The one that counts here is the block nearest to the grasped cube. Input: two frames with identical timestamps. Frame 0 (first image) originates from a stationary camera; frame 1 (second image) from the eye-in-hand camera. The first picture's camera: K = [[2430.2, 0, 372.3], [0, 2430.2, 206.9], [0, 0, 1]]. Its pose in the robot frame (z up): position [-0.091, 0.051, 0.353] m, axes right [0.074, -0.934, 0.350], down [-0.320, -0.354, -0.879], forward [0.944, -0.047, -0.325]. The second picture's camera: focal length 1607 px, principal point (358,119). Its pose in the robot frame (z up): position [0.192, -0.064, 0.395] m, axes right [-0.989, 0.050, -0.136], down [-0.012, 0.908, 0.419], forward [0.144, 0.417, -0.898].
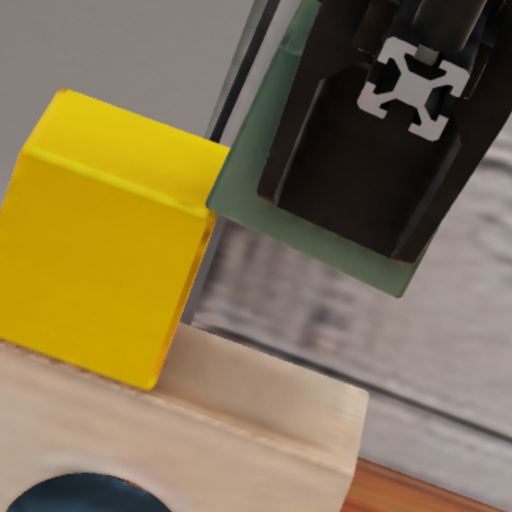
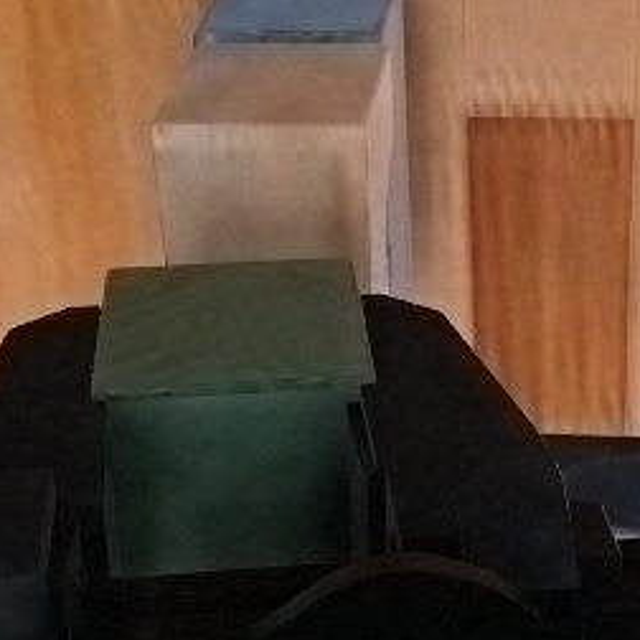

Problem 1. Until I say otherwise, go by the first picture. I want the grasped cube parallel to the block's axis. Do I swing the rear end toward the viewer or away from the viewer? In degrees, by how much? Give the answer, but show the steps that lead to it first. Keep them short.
If it were straight, the grasped cube would be seen about 71° from end-on
It's seen about 58° from end-on
Its rear end leans 71 - 58 = 13° toward the viewer, so its leading end points away from the viewer
Answer: Away, 13°

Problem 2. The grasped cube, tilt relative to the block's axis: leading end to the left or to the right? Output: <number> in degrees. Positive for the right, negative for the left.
-4

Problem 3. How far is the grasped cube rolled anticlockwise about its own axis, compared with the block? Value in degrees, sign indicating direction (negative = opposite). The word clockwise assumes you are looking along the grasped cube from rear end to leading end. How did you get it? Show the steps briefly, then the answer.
Across its leading end, its midline runs from (227,159) to (418,249)
Matched to the block, that would run from (226,160) to (419,247)
So it's rolled about 2° clockwise
Answer: -2

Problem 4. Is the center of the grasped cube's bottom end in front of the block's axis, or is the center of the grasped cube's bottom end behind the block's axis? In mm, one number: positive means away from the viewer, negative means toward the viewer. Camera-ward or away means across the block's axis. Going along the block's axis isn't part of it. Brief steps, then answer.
The first picture: leading end at (323,204), block at (264,392)
The second picture: leading end at (235,374), block at (263,230)
Let g be the gap along the axis, d the offset away from the first picture's camera, and s the offset to the right in the first picture
s ≈ -2.0 mm
In the first picture it looks 27.7 mm out along the axis: 0.91 g + 0.41 d = 27.7
In the second picture it looks 3.1 mm across the axis (right is positive): -0.93 d - 0.36 s = 3.1
Solving: g = 31.6 mm, d = -2.6 mm
Answer: -2.6

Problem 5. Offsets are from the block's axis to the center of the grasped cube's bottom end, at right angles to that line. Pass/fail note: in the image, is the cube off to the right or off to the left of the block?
Off to the left

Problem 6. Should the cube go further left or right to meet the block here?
right

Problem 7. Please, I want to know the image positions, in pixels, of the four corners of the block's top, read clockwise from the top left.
(178,318), (372,390), (357,472), (147,394)

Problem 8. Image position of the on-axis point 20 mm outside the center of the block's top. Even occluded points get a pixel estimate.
(310,273)

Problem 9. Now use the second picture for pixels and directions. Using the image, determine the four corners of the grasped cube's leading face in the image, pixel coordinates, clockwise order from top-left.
(106,265), (352,253), (355,476), (122,489)

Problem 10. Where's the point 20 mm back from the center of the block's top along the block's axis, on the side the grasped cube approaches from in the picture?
(233,308)

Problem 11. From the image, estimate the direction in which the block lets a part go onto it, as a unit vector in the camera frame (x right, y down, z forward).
[0.14, -0.42, 0.90]

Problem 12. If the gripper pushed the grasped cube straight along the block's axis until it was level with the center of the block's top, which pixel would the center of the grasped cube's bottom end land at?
(282,244)

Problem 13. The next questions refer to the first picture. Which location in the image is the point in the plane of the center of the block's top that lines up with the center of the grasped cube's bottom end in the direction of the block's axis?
(249,394)

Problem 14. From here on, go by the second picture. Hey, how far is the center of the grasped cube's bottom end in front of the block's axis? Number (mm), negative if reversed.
-1.0

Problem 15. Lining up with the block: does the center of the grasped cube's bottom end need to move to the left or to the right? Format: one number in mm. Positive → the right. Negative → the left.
-3.1
